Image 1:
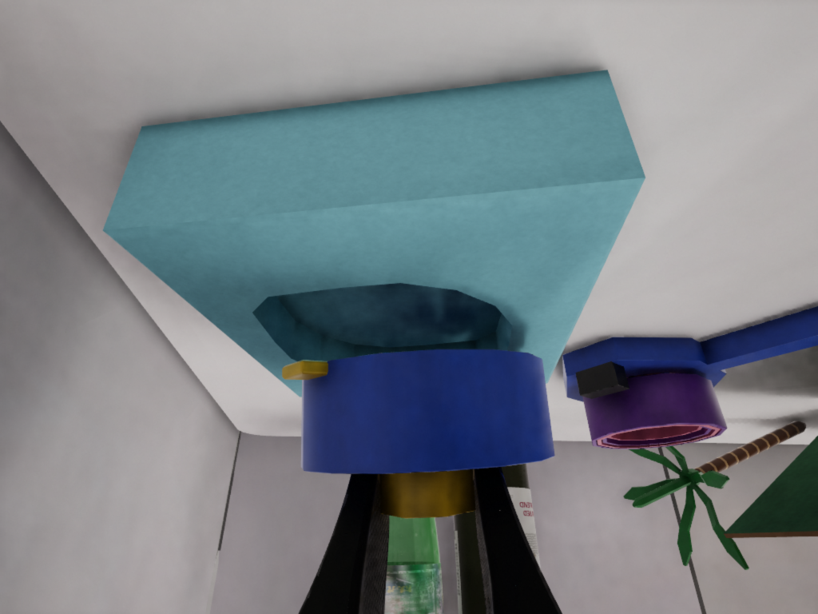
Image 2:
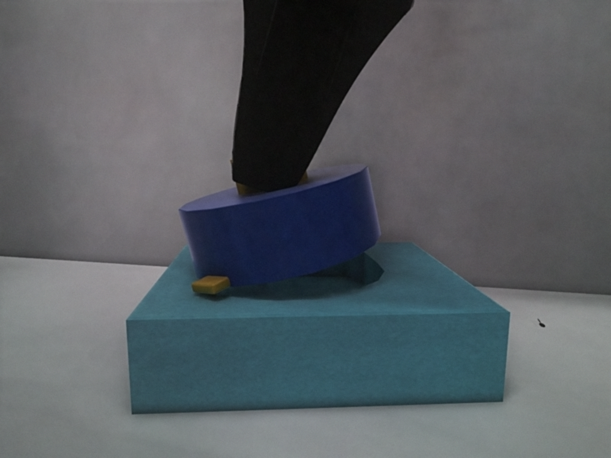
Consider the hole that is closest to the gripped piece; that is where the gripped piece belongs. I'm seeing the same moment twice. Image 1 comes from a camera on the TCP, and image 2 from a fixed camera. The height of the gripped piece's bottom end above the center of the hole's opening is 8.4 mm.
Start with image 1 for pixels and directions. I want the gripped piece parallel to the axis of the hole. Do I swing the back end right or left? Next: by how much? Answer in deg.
Left, 1.9 degrees
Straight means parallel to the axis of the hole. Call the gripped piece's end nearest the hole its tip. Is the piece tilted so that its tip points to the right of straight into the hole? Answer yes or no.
no
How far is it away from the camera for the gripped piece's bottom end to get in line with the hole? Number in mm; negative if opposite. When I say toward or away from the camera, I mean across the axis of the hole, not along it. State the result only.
-1.0
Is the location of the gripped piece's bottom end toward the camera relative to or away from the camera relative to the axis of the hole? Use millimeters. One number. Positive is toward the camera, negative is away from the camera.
-1.0
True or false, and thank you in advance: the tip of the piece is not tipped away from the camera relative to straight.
True
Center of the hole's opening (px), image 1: (393, 343)
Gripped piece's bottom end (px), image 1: (421, 369)
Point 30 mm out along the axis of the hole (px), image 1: (394, 441)
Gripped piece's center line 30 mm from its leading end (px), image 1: (427, 473)
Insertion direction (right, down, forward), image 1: [-0.02, -0.88, 0.47]
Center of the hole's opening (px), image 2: (293, 267)
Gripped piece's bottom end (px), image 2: (289, 252)
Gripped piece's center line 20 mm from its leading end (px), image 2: (277, 202)
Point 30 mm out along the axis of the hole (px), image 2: (293, 194)
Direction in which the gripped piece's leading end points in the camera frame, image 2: [0.22, 0.96, 0.20]
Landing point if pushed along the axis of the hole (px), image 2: (289, 273)
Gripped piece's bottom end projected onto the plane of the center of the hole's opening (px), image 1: (420, 344)
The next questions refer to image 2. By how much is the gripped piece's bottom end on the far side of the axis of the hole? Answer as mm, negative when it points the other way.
-8.2
